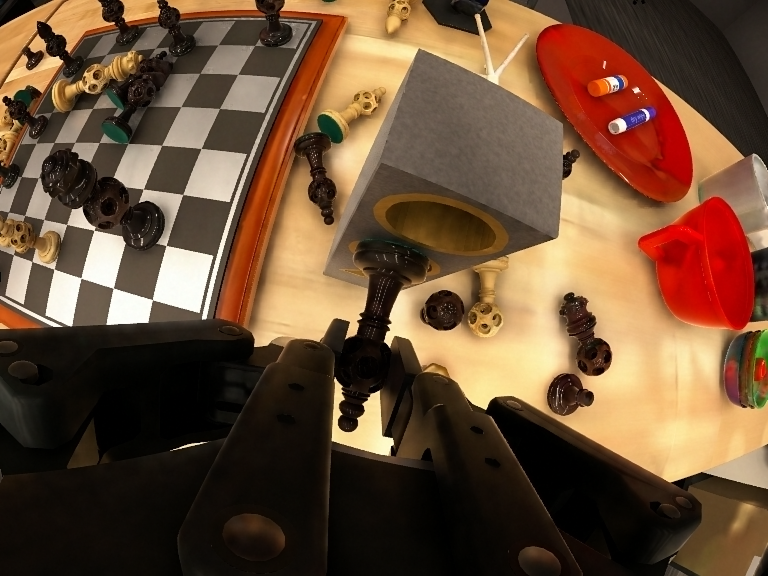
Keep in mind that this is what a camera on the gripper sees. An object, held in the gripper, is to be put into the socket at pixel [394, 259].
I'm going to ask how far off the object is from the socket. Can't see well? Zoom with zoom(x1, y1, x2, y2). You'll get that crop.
zoom(250, 150, 570, 470)
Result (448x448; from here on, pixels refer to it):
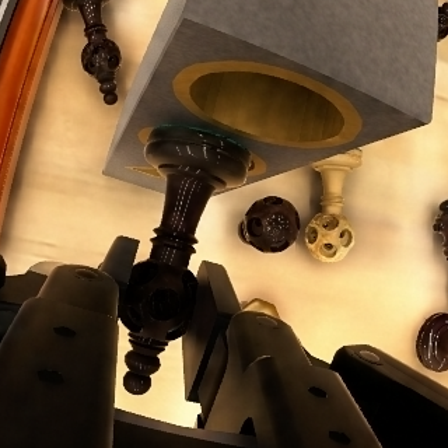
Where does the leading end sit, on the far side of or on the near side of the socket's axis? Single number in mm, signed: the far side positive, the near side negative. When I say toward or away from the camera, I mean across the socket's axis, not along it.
-17.2
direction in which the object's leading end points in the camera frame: [0.27, -0.95, 0.16]
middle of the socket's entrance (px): (201, 153)
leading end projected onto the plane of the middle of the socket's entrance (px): (203, 136)
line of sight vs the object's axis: 75°
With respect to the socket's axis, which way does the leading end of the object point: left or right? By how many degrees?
0°
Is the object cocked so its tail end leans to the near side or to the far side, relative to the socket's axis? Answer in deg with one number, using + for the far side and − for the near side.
1
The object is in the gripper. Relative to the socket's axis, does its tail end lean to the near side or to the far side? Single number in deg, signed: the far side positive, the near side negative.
1
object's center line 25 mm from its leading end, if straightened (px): (177, 235)
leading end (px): (202, 143)
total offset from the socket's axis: 17.3 mm
